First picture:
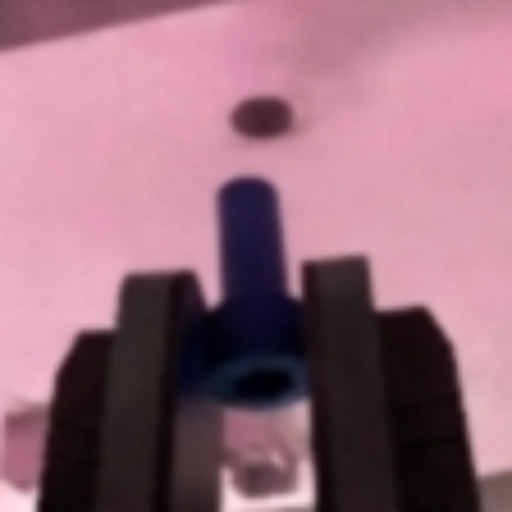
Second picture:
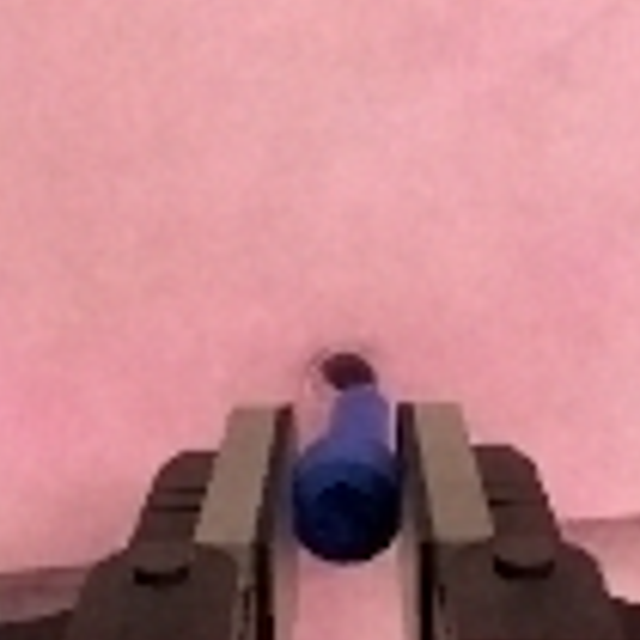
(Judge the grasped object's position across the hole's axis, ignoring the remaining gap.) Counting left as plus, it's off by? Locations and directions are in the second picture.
-2.7 mm
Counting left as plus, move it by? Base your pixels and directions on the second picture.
2.7 mm
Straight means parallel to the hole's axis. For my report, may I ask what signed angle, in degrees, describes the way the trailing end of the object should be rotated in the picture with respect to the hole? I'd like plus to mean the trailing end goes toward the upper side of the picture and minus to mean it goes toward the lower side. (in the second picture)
+7°
